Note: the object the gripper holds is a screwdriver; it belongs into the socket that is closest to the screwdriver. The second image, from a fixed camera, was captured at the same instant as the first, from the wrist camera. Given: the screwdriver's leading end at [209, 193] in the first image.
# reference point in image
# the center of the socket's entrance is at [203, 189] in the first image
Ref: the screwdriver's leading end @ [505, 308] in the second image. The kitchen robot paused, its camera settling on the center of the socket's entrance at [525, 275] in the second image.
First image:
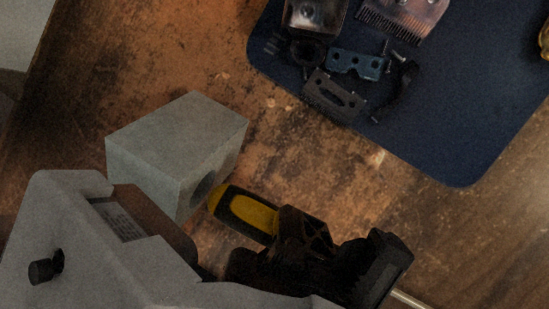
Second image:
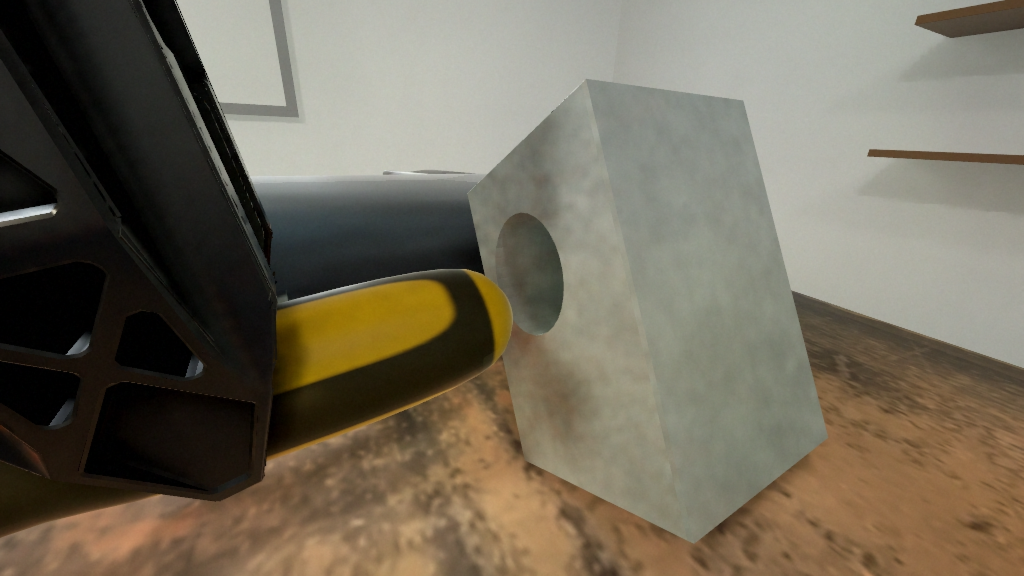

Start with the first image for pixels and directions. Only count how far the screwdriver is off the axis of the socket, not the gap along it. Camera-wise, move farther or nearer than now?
Nearer

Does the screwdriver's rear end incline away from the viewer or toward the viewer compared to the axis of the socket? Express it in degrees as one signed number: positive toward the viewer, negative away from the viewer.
-4

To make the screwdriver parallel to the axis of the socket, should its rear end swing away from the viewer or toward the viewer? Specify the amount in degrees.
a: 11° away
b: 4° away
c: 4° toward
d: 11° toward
c

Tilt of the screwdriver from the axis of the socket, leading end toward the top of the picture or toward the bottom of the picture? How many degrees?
2° down

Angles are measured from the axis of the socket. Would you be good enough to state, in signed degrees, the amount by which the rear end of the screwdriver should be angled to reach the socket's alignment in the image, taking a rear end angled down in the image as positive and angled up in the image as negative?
+2°
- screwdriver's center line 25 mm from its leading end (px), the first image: [244, 211]
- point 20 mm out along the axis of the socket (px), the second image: [436, 290]
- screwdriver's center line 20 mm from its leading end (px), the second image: [421, 334]
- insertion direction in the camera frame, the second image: [0.86, -0.16, 0.49]
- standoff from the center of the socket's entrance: 2.3 mm
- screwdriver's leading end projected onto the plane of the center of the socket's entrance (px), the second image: [513, 306]
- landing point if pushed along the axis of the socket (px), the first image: [206, 191]
